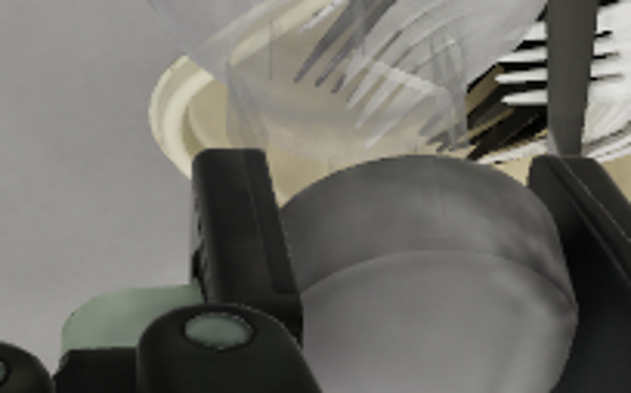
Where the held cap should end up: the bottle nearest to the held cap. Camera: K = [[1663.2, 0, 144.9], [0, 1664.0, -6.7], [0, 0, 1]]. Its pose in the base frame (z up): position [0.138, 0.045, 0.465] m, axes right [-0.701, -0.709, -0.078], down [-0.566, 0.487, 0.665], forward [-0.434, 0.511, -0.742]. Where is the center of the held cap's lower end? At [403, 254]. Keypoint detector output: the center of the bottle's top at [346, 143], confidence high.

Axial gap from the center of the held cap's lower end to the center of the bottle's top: 9.5 mm
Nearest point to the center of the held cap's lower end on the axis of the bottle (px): [347, 216]
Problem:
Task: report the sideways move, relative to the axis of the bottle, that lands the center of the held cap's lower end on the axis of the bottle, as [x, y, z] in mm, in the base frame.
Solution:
[7.7, 0.6, 0.0]
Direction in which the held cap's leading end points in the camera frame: [-0.02, -0.66, 0.75]
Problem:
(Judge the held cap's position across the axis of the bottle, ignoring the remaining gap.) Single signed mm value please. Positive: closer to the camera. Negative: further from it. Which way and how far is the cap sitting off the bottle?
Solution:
-5.7
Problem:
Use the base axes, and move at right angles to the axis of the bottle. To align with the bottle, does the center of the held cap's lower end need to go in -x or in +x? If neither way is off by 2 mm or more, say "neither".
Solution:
+x
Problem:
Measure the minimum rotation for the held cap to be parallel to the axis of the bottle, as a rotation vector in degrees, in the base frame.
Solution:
[-4, 3, 0]
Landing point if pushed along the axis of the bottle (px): [399, 180]
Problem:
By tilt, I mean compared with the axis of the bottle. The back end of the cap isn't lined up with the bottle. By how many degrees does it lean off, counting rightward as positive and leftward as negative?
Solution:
+5°
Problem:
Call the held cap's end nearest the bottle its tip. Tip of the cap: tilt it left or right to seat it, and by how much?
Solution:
Right by 5°
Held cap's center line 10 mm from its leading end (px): [417, 337]
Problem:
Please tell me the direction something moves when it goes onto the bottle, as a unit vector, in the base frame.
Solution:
[0.00, 0.00, -1.00]
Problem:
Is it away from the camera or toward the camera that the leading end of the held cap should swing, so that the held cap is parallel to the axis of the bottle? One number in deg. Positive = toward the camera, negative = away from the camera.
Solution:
0
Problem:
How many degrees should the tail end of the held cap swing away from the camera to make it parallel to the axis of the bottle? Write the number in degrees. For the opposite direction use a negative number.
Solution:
0
